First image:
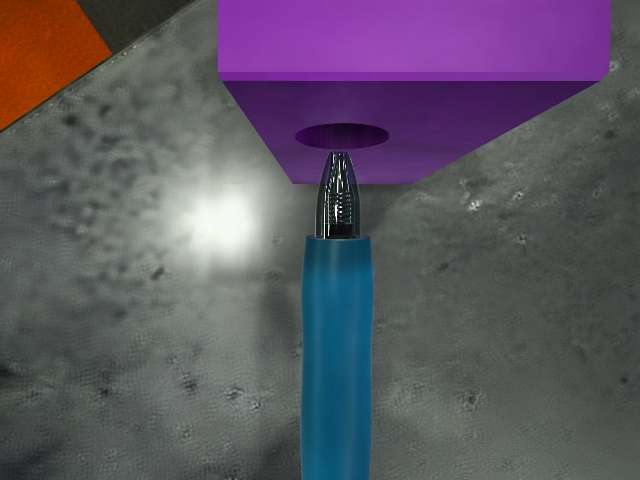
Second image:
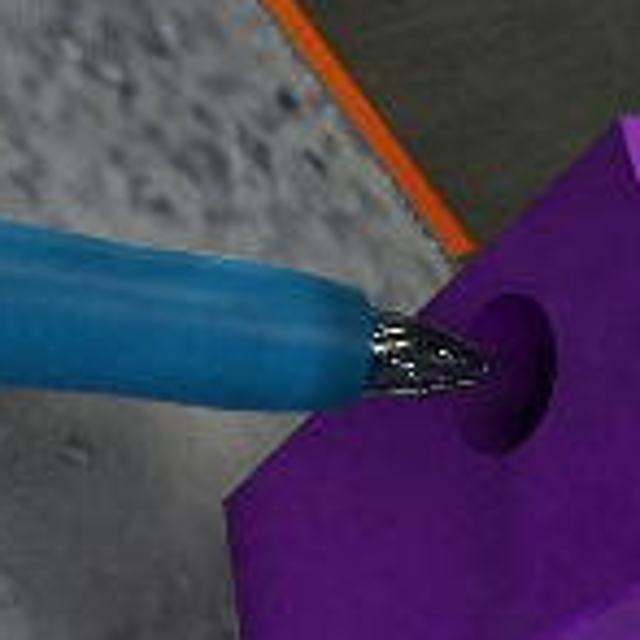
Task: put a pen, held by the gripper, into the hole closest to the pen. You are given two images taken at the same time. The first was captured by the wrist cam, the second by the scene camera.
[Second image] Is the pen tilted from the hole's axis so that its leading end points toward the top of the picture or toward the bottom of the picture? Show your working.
Leading end at [479, 367]
30 mm back along its center line: [114, 319]
If it were straight, that would be at [127, 295]
The difference has a component of 26.2 px toward the bottom of the picture
At about 14.71 px/mm, that's 26.2 / 14.71 = 1.8 mm
Its tail end leans asin(1.8 / 30) = 3° that way, so its leading end points toward the top of the picture
=> up
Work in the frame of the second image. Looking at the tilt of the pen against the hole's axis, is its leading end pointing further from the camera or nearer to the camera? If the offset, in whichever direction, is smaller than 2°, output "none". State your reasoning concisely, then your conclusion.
If it were straight, the pen would be seen about 54° from end-on
It's seen about 58° from end-on
Its tail end leans 58 - 54 = 4° further from the camera, so its leading end points nearer to the camera
=> nearer
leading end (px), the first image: [338, 152]
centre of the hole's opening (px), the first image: [341, 138]
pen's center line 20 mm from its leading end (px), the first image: [337, 287]
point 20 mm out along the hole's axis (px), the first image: [340, 276]
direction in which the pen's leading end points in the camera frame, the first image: [0.00, -0.99, -0.11]
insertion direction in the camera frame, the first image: [0.01, -1.00, -0.02]
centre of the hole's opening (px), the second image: [501, 375]
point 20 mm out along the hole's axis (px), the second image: [285, 331]
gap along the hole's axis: 2.1 mm
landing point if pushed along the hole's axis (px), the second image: [499, 371]
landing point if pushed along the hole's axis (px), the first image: [338, 138]
